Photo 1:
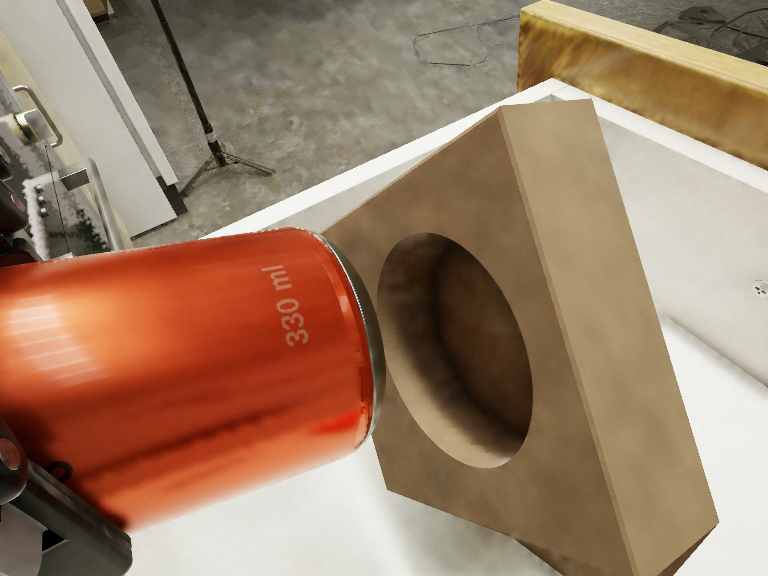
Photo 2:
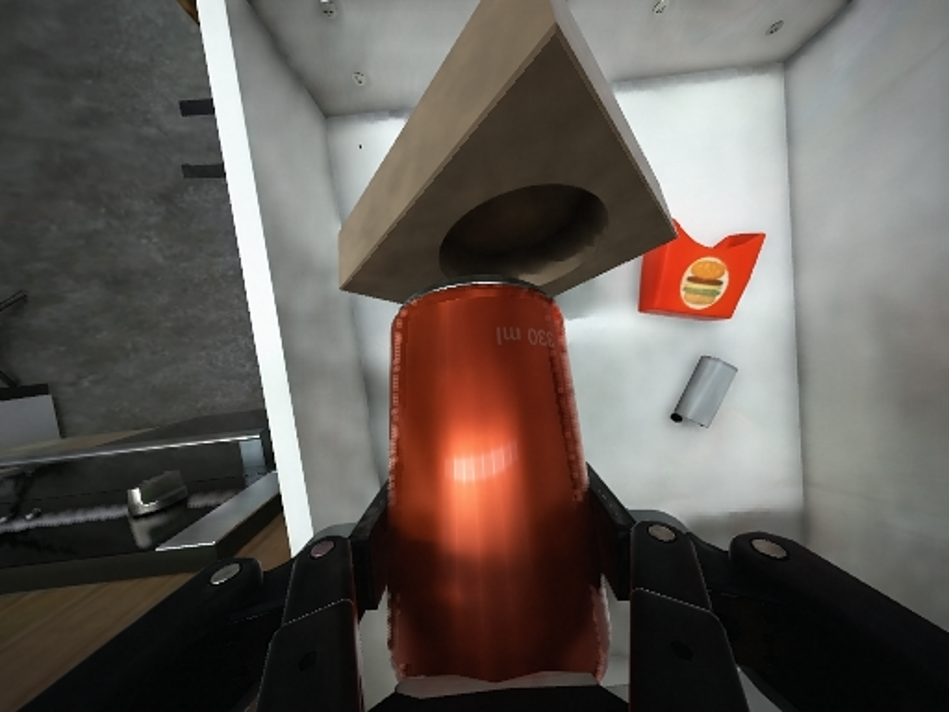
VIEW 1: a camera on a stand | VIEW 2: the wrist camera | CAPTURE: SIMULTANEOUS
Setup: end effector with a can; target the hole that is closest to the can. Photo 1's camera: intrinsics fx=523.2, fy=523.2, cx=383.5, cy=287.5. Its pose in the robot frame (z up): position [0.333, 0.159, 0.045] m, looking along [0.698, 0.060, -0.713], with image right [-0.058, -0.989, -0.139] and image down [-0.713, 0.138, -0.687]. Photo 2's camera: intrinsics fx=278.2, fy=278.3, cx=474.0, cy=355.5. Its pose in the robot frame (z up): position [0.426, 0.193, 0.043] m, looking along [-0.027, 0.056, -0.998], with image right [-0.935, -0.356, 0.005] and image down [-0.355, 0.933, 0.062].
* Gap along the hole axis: 18.7 mm
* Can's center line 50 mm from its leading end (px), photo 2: (484, 435)
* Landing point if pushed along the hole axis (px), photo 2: (469, 267)
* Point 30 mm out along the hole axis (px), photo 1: (345, 385)
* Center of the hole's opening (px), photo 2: (520, 253)
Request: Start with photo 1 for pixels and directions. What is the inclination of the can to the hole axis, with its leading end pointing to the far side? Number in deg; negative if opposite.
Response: -2
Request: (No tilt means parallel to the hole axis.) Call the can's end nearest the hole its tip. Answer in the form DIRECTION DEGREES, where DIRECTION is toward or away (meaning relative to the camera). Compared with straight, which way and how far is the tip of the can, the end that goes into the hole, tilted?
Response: toward 2
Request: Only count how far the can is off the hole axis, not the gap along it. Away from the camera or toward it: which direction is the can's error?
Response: Away from the camera.
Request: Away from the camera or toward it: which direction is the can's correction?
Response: Toward the camera.
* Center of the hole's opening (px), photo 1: (440, 350)
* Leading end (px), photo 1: (343, 334)
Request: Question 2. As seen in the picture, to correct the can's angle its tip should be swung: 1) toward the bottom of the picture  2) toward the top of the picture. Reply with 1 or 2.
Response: 2
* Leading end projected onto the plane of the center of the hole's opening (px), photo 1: (396, 317)
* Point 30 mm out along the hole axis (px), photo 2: (534, 322)
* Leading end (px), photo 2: (475, 307)
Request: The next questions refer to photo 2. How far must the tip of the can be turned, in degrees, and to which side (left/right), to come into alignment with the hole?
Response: 4 degrees, left
